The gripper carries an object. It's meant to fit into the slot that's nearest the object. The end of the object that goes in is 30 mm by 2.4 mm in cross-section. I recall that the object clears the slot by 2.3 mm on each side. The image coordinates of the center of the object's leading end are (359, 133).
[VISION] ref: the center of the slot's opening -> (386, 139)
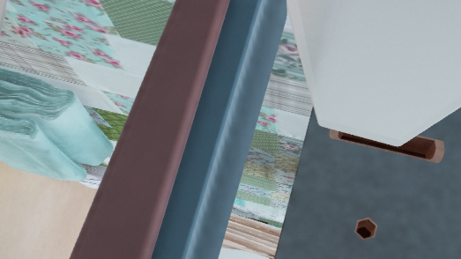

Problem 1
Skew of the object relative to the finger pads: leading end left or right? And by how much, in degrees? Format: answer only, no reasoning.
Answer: left, 1°

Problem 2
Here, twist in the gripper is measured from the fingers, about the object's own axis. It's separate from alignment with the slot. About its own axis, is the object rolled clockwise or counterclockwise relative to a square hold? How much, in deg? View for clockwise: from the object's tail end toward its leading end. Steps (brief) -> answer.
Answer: Across its leading end, its midline runs from (320, 122) to (399, 143)
Square in the fingers, that would run from (319, 123) to (399, 143)
So it's rolled about 1° clockwise
Answer: clockwise, 1°

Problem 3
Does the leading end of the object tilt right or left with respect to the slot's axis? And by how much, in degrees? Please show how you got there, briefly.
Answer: Leading end at (359, 133)
50 mm back along its center line: (366, 118)
If it were straight, that would be at (369, 88)
The difference has a component of 3.8 px left
At about 3.58 px/mm, that's 3.8 / 3.58 = 1.1 mm
Its tail end leans asin(1.1 / 50) = 1° that way, so its leading end points right
Answer: right, 1°

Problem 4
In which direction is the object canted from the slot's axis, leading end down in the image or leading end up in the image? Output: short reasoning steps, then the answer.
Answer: Leading end at (359, 133)
50 mm back along its center line: (366, 118)
If it were straight, that would be at (369, 88)
The difference has a component of 28.5 px down in the image
At about 3.44 px/mm, that's 28.5 / 3.44 = 8.3 mm
Its tail end leans asin(8.3 / 50) = 10° that way, so its leading end points up in the image
Answer: up

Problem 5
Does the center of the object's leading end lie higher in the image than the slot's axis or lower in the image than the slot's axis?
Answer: higher

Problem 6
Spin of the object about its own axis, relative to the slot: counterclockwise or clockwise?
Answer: clockwise

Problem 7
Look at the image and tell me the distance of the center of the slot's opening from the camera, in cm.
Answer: 25.5 cm

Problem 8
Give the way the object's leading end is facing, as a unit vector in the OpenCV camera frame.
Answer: [0.06, 0.00, 1.00]

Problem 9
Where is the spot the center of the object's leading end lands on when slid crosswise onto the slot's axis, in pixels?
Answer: (387, 137)

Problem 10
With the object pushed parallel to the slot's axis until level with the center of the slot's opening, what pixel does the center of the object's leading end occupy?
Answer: (359, 135)

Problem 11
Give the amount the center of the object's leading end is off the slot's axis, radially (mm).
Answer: 9.9 mm
